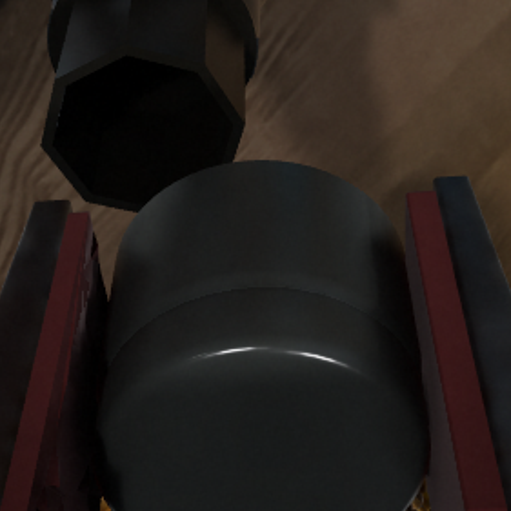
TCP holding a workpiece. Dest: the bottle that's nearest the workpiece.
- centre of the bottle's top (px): (143,135)
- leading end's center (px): (262,282)
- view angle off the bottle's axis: 32.2°
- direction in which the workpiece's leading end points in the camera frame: [-0.08, -0.57, 0.82]
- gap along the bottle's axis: 30.2 mm
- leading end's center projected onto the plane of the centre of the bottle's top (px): (258,133)
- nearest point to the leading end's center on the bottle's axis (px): (124,286)

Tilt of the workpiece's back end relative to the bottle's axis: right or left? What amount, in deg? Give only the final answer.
0.7° left

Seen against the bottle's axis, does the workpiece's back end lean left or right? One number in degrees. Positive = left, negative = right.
+0.7

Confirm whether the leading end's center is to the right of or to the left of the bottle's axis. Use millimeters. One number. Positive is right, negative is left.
+14.5
